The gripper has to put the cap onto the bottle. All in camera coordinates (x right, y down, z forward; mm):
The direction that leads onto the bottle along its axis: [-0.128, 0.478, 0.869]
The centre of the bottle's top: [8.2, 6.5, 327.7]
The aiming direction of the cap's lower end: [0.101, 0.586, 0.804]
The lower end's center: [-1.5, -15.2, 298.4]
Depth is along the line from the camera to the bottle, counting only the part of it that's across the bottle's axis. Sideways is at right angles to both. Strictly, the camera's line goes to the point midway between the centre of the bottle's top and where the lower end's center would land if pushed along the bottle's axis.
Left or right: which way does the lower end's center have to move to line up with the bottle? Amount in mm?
15.1 mm right
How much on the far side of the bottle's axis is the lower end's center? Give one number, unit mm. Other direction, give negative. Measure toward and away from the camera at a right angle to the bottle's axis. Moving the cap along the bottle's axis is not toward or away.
1.4
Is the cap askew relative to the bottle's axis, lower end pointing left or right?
right
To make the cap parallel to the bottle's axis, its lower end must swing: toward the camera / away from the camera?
away
